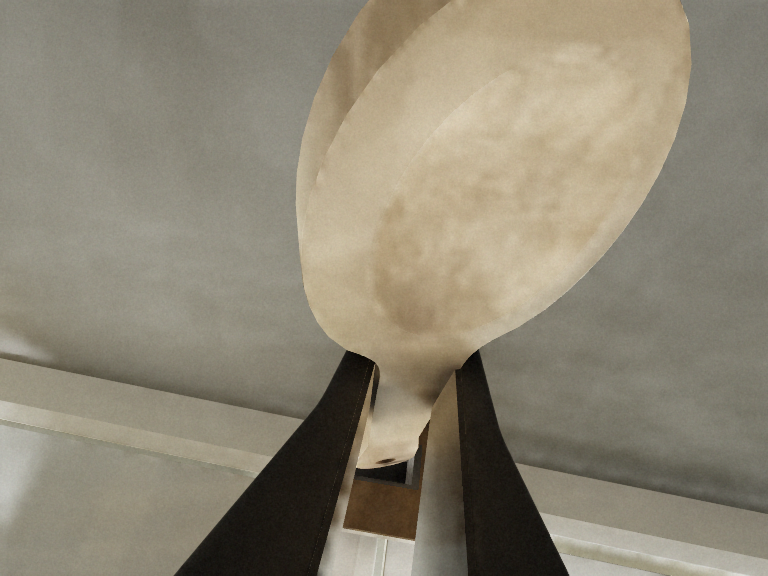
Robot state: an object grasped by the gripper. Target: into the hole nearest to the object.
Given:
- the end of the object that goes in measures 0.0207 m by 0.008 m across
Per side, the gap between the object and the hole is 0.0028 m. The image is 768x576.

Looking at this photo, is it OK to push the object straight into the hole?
Not yet. Turn the object 19° clockwise, as seen from its back end. Then push it straight in.
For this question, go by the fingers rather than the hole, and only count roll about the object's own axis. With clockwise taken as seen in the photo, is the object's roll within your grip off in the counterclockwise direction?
Yes
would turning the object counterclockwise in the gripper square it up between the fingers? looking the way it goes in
no
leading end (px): (381, 455)
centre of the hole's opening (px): (380, 460)
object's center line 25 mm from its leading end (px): (386, 439)
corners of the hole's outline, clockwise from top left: (351, 437), (415, 448), (411, 484), (344, 473)
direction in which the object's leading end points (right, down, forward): [-0.07, 0.56, 0.83]
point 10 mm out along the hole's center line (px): (381, 455)
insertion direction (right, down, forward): [-0.05, 0.56, 0.83]
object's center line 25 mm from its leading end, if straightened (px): (385, 439)
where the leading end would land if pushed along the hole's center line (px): (380, 460)
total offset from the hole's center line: 0.2 mm
